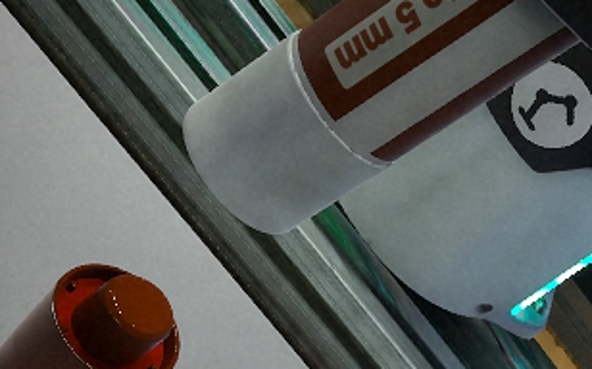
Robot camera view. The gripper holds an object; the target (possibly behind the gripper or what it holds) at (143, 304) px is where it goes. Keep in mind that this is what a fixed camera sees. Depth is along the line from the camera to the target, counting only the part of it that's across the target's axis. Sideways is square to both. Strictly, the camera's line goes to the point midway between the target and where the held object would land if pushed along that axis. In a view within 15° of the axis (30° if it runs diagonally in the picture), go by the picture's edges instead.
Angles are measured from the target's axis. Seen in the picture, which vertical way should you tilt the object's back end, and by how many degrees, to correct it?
Up, 4°
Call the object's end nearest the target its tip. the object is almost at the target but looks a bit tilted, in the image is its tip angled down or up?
its tip is angled up.
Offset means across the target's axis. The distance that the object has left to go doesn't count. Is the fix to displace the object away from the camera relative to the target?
Yes
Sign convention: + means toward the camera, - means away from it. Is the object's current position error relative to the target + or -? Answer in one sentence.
The error is +.
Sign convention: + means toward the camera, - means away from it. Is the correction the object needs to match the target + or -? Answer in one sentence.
The correction is -.
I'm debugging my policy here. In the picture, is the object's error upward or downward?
Upward
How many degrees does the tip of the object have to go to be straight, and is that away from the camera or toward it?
6°, away from the camera
